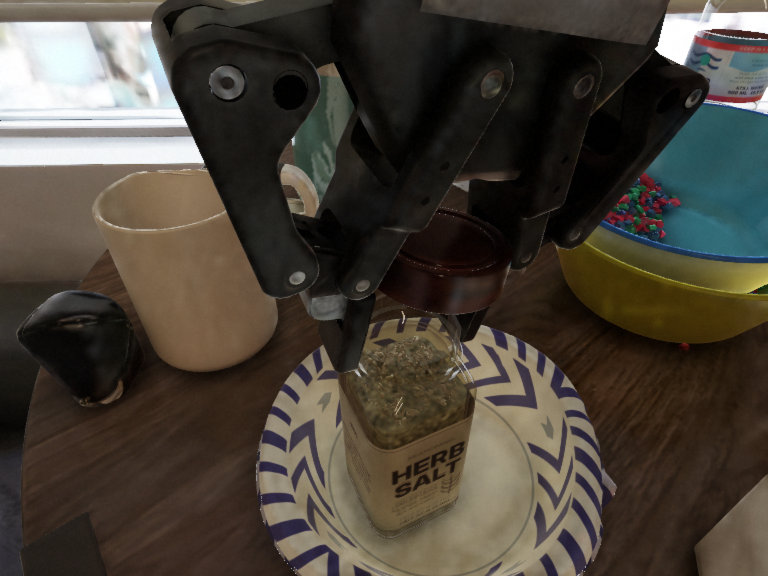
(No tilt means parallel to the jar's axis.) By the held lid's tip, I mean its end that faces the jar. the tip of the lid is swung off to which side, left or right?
left
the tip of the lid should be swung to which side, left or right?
right
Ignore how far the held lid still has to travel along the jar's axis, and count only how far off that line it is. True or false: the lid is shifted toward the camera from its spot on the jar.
True
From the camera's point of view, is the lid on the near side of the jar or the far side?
The near side.
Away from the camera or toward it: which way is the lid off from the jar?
toward
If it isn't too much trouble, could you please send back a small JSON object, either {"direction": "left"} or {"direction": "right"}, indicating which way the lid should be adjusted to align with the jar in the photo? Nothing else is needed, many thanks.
{"direction": "left"}
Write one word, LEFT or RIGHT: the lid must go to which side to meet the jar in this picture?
LEFT
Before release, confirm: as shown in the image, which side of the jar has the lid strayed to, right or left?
Right
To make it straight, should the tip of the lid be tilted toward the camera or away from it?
The tip should be tilted 5° away from the camera.
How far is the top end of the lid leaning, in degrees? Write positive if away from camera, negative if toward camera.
+5°
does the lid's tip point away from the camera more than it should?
no
